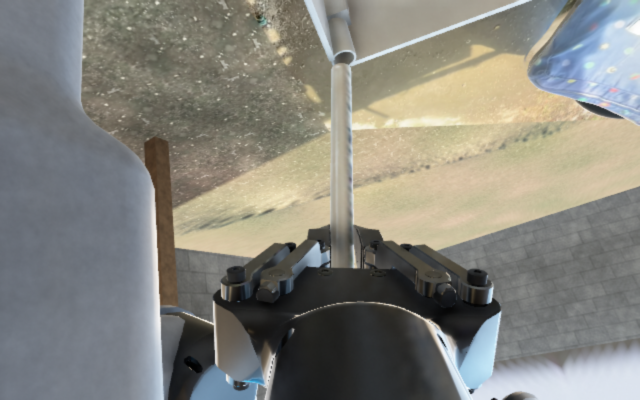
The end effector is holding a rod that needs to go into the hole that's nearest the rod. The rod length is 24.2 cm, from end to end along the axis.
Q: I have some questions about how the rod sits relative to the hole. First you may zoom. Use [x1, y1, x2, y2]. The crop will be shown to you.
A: [290, 20, 400, 130]
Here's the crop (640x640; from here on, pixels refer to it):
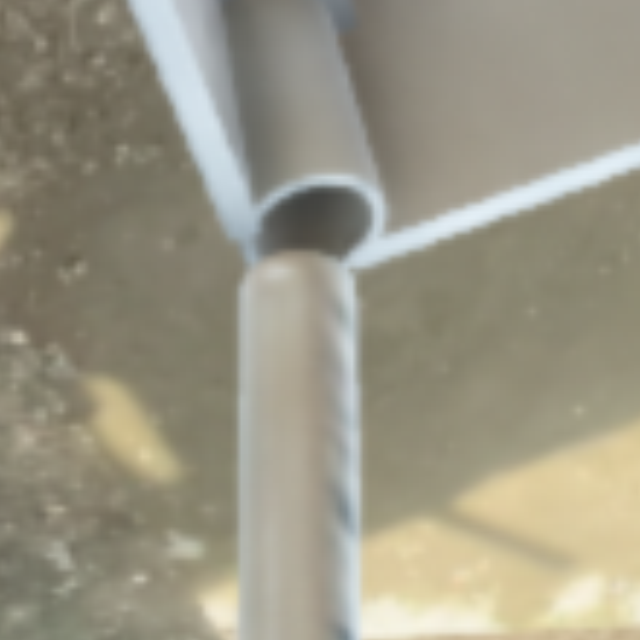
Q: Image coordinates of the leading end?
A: (297, 288)
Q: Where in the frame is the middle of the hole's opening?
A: (313, 230)
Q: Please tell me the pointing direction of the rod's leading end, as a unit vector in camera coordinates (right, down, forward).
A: [0.02, -0.93, 0.36]
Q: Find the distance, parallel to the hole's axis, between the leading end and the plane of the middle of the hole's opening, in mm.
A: 3.4 mm
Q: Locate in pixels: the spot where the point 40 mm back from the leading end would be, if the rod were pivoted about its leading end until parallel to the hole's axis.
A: (370, 558)
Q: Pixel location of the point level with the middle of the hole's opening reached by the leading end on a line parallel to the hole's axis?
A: (291, 267)
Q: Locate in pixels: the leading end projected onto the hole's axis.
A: (319, 252)
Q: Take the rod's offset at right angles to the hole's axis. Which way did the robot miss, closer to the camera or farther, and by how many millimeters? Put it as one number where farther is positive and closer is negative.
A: +5.2 mm
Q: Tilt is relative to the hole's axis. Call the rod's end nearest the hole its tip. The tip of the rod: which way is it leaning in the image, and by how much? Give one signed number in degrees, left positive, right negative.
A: -12°
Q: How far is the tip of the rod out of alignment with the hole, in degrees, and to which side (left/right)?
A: 12 degrees, right
